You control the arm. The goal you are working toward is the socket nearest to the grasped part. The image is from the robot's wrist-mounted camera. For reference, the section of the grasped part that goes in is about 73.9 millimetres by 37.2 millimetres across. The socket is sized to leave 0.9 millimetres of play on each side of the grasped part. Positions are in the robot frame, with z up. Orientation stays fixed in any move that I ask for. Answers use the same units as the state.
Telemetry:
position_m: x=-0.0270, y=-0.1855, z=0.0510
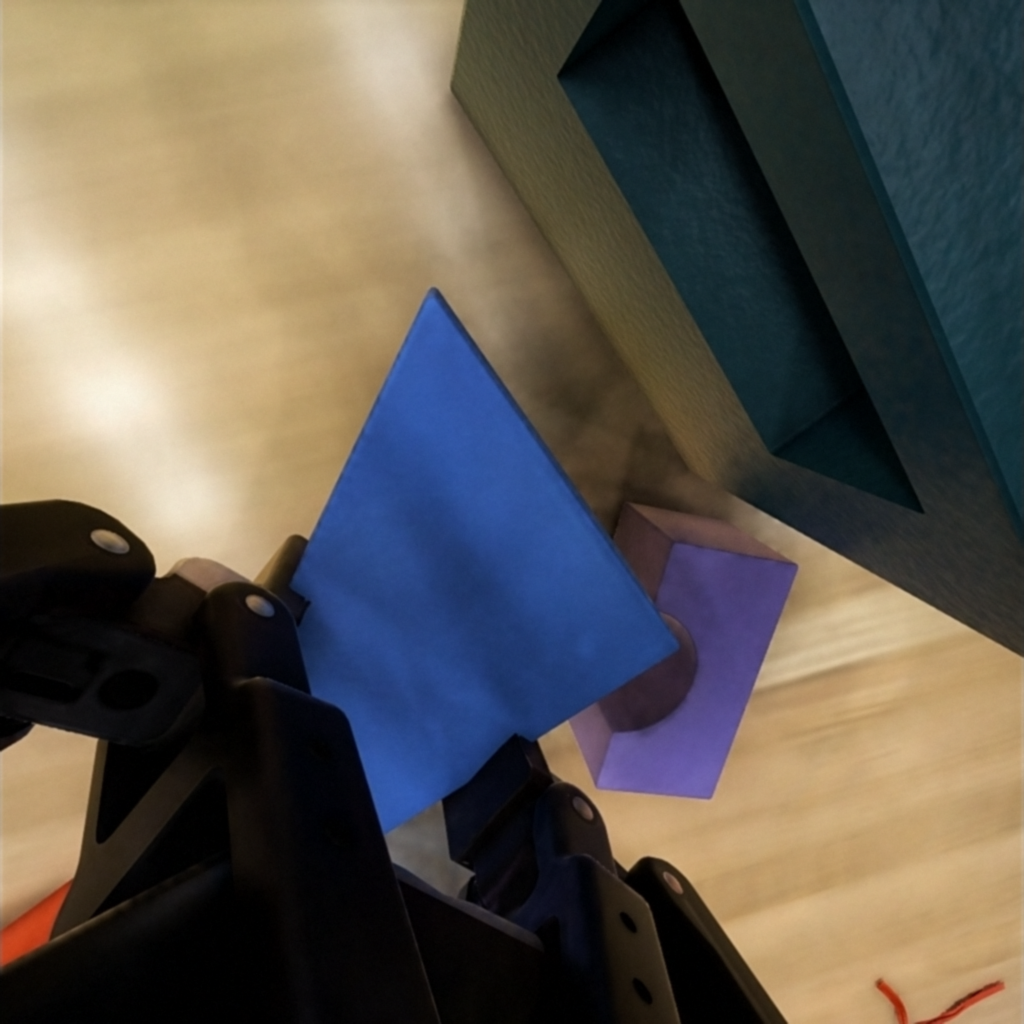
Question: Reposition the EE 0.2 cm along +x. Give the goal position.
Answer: x=-0.0250, y=-0.1855, z=0.0510
